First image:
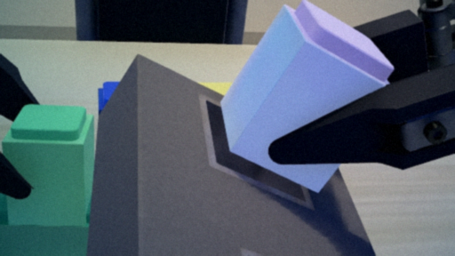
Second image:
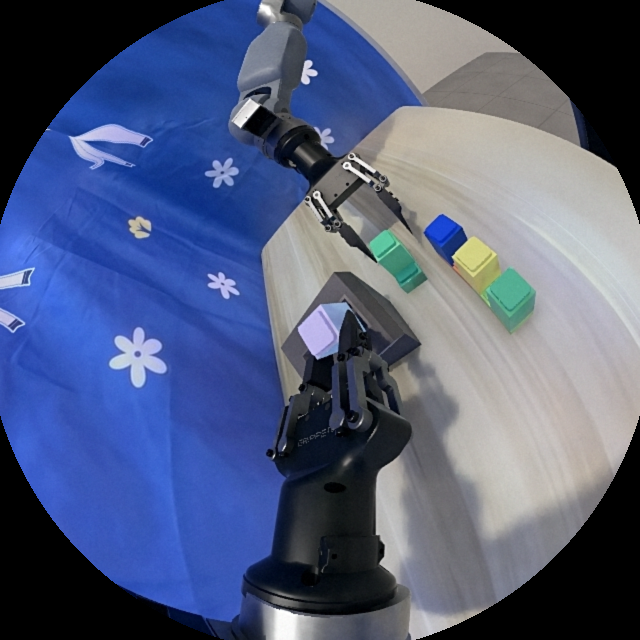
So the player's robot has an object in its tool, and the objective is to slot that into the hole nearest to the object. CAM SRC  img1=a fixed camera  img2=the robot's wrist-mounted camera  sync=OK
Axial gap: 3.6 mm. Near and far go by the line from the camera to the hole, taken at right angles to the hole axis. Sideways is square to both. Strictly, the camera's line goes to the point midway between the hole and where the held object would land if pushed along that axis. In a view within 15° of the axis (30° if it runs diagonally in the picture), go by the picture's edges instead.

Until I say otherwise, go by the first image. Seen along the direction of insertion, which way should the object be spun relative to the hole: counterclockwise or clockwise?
It should be spun counterclockwise.

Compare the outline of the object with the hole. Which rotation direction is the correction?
Counterclockwise

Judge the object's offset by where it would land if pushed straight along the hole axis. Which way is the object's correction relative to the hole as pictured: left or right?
Left

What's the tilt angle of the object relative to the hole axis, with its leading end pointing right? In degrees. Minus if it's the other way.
+3.6

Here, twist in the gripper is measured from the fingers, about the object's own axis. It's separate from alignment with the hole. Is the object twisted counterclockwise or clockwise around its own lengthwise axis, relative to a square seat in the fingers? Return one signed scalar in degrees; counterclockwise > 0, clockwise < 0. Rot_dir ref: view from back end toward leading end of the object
-1.1

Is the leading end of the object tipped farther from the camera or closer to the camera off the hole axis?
closer

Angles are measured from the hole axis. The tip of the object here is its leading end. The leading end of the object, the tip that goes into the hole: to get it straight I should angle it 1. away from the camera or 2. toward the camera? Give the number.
1

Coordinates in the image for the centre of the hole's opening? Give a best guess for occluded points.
(254, 149)

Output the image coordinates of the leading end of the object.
(266, 145)

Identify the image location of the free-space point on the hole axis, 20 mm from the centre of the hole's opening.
(291, 103)

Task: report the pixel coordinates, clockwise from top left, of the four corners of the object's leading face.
(219, 101), (297, 140), (318, 193), (229, 151)

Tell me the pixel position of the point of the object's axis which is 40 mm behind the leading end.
(341, 41)

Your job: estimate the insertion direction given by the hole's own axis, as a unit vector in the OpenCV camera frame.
[-0.55, 0.71, 0.44]

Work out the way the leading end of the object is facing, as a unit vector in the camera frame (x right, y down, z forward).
[-0.52, 0.77, 0.37]

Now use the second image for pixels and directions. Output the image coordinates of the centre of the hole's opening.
(345, 323)

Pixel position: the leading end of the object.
(344, 326)

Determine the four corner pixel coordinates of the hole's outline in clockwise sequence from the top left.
(344, 298), (368, 325), (346, 347), (325, 321)

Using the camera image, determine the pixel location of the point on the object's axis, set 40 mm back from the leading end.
(317, 333)

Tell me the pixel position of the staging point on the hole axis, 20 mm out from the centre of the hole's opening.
(332, 327)

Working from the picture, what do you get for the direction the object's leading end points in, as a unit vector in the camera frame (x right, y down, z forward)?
[0.61, -0.10, 0.79]

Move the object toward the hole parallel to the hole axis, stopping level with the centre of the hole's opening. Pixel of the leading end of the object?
(346, 325)

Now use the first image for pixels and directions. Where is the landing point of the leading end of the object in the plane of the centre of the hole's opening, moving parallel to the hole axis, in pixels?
(260, 153)

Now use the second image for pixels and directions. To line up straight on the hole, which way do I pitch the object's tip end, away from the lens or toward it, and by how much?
Toward the lens, 4.2°

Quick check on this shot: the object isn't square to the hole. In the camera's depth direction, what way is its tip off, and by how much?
Away from the camera, 4.2°

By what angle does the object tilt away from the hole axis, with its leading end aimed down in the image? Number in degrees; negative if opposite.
+3.2

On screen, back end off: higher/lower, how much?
Higher, 3.2°
